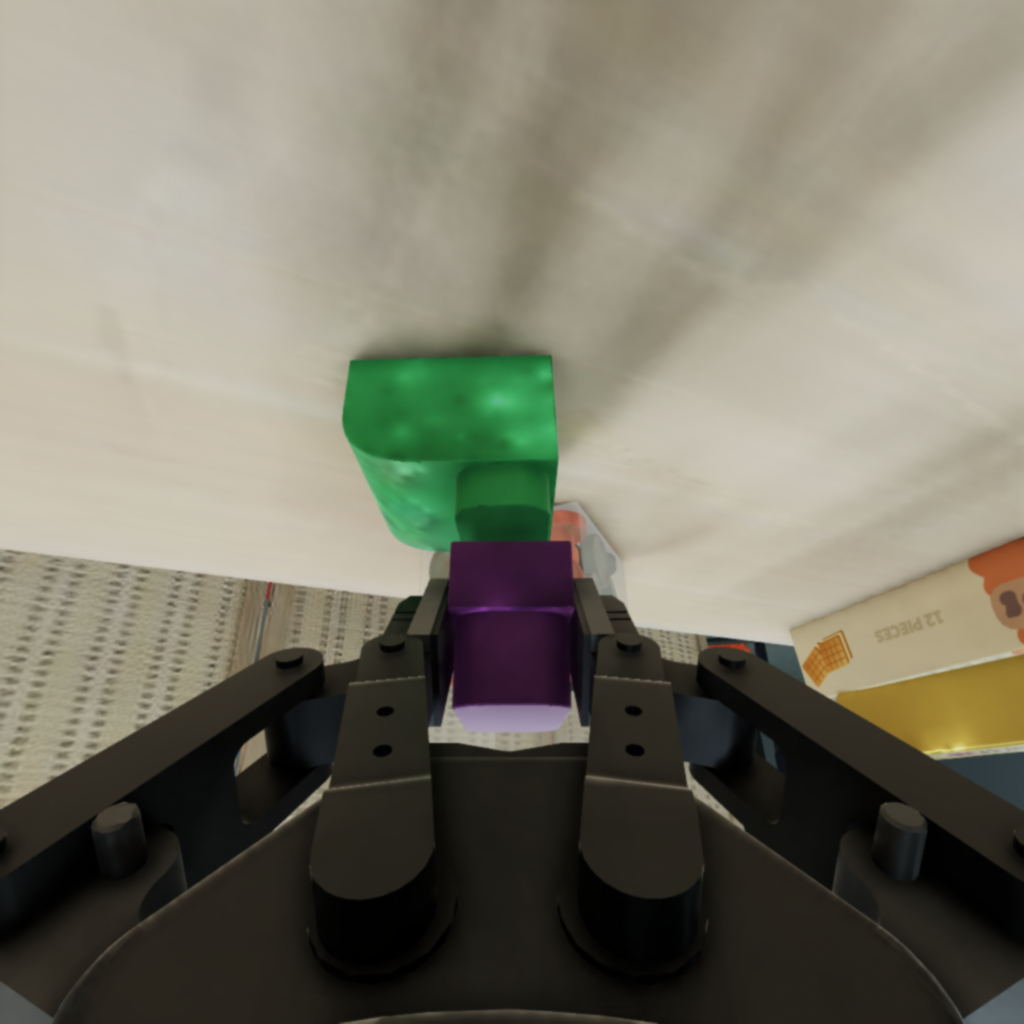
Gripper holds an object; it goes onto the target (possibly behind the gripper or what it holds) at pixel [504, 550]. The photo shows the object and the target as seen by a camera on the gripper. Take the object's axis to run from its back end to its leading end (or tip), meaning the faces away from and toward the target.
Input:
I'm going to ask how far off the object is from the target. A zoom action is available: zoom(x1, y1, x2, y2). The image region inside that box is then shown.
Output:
zoom(360, 420, 720, 780)
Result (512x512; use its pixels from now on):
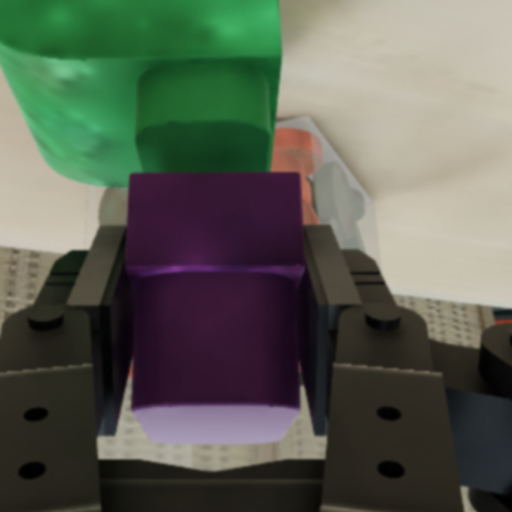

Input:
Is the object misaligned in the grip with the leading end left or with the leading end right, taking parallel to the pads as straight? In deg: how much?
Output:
0 degrees

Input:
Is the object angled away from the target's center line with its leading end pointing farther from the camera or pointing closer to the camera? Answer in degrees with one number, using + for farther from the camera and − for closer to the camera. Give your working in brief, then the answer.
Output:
If it were straight, the object would be seen about 69° from end-on
It's seen about 71° from end-on
Its back end leans 71 - 69 = 2° farther from the camera, so its leading end points closer to the camera
Final answer: -2

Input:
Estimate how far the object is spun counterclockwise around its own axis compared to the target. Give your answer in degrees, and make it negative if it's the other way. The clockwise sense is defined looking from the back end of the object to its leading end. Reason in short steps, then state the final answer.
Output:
Across its leading end, its midline runs from (142, 231) to (287, 231)
Matched to the target, that would run from (142, 232) to (287, 230)
So it's rolled about 1° clockwise
Final answer: -1

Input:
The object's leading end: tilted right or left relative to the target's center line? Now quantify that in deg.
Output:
Right, 1 degree

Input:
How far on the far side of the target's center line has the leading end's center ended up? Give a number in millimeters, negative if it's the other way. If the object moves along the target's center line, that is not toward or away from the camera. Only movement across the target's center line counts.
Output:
-3.0

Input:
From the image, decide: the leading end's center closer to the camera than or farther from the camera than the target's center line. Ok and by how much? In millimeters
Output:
Closer, 3.0 mm

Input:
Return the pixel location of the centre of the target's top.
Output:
(205, 185)

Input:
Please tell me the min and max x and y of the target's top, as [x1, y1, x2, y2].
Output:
[134, 121, 271, 232]

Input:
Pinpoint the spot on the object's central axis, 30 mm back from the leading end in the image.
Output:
(215, 378)

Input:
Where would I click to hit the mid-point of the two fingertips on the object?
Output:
(215, 286)

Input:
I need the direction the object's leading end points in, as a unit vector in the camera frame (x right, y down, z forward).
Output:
[-0.01, -0.89, 0.45]

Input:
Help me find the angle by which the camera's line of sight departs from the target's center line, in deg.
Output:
66 degrees

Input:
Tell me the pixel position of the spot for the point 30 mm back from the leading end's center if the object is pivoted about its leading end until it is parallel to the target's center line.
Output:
(217, 377)

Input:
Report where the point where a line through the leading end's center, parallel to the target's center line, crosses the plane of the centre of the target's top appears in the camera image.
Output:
(213, 179)
